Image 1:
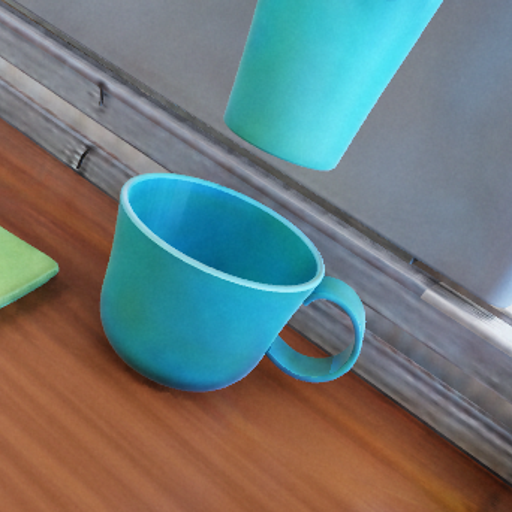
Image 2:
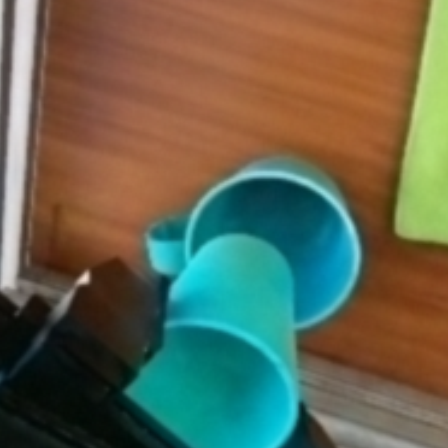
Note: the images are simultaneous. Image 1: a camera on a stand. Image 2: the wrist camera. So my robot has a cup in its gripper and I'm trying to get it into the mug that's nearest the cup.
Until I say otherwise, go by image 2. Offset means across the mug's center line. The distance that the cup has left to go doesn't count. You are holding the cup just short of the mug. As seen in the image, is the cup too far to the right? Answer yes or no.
No

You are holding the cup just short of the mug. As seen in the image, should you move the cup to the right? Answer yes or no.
Yes

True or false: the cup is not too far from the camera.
True

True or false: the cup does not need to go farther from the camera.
False

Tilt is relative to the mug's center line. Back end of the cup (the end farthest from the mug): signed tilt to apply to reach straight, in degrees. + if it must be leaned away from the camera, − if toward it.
-3°

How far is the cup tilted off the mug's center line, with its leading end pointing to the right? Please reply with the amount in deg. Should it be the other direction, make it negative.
-2

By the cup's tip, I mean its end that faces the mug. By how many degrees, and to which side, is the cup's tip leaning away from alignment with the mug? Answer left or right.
2 degrees, left
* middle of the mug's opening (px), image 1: [225, 226]
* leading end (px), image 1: [278, 144]
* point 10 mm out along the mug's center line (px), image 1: [240, 193]
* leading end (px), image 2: [241, 279]
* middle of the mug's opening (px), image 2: [270, 257]
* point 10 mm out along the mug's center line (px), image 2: [265, 270]
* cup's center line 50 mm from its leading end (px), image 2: [205, 390]
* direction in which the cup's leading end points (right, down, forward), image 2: [0.19, -0.49, 0.85]
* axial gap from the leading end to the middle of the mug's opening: 27.8 mm
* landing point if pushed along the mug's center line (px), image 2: [256, 241]
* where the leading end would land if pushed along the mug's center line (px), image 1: [234, 239]

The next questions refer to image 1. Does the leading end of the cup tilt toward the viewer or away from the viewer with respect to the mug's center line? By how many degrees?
toward, 3°

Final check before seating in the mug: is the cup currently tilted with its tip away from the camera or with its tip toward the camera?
It is tilted with its tip 3° toward the camera.
